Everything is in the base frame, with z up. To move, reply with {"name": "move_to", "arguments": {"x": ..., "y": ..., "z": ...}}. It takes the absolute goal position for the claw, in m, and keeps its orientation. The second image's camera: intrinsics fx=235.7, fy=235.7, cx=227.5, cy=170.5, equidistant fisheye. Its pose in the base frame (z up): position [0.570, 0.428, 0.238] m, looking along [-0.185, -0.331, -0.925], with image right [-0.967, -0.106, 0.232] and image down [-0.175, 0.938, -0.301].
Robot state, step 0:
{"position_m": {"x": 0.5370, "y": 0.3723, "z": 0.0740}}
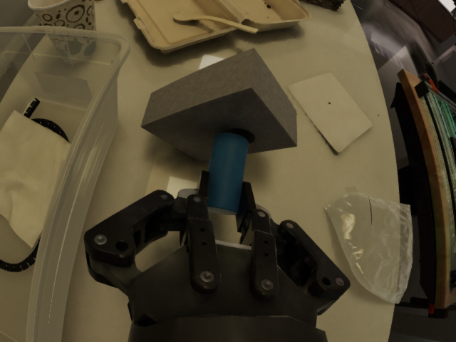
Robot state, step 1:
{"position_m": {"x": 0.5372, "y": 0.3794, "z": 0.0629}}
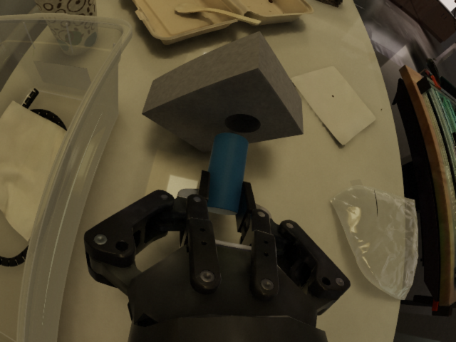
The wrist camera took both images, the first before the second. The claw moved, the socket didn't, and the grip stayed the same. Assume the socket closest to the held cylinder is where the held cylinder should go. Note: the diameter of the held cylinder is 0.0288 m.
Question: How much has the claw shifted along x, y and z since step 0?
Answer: {"x": 0.0002, "y": 0.0071, "z": -0.0111}
